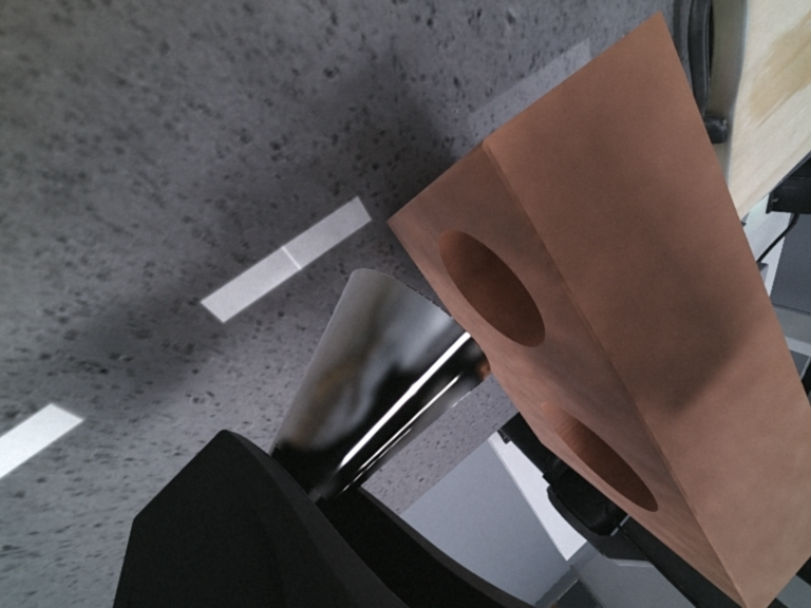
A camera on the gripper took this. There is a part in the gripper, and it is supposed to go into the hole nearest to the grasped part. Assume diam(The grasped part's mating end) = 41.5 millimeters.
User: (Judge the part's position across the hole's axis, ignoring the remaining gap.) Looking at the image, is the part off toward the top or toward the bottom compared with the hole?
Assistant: It's off toward the top of the image.

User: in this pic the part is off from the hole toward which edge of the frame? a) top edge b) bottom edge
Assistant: a

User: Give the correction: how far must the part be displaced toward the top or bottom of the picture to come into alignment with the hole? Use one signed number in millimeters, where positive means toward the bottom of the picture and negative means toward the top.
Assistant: +4 mm

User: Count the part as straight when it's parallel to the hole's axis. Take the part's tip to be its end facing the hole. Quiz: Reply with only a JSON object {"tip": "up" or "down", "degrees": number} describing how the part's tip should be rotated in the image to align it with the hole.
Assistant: {"tip": "down", "degrees": 14}

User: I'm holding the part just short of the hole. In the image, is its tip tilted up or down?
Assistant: Up

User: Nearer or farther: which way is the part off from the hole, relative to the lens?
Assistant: Nearer

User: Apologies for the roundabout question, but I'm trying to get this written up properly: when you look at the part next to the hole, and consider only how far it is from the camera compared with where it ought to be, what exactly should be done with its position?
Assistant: Move it farther from the camera

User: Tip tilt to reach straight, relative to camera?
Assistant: 10° toward the camera.

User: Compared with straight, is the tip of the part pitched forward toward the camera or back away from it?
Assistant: The tip is pitched back away from the camera.
